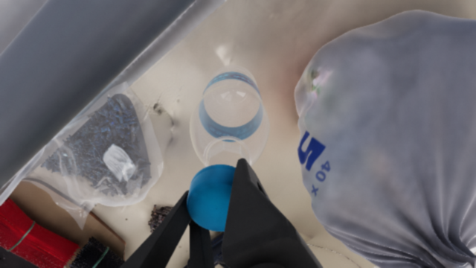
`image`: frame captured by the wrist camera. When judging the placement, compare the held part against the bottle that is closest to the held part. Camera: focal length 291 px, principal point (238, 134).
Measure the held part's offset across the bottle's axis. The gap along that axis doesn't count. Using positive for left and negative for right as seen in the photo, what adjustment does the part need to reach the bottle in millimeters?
-2 mm

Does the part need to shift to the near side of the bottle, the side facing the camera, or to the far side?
near

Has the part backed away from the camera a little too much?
Yes

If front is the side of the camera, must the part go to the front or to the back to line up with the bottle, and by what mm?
To the front, 2 mm.

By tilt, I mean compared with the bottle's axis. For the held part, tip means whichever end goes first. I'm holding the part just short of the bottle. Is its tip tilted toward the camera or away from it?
Toward the camera.

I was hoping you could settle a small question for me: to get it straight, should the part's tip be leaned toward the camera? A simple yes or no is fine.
No
